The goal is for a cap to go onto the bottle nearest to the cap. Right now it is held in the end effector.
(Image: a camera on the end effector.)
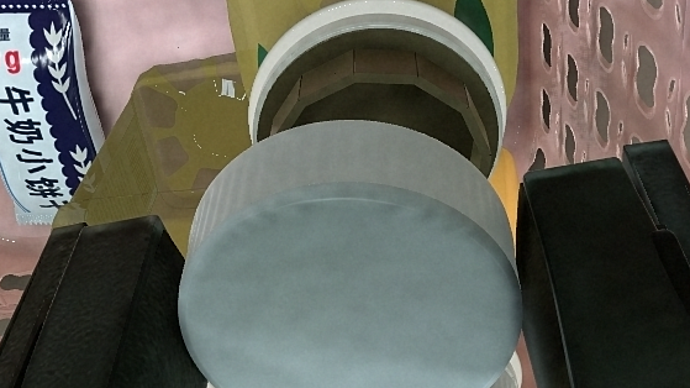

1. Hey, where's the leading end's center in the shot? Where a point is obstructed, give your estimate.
x=349, y=260
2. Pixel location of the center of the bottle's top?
x=377, y=175
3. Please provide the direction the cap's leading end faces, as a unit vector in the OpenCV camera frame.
[0.06, -0.62, 0.78]
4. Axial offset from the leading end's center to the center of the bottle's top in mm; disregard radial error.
23.3 mm
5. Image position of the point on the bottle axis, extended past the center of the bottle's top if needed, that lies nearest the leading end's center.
x=379, y=275
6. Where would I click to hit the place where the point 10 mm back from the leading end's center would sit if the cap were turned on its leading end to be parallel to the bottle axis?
x=347, y=315
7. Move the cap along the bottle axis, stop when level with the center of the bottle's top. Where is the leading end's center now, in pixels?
x=351, y=162
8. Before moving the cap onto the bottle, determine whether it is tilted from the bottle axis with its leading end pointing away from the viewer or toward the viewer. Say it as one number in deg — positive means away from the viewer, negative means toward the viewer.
-1
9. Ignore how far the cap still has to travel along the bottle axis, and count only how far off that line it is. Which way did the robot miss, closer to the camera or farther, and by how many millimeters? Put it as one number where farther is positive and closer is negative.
-2.4 mm
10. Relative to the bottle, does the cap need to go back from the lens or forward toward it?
Back from the lens, 2.4 mm.
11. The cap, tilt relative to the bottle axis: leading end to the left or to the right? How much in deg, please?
0°
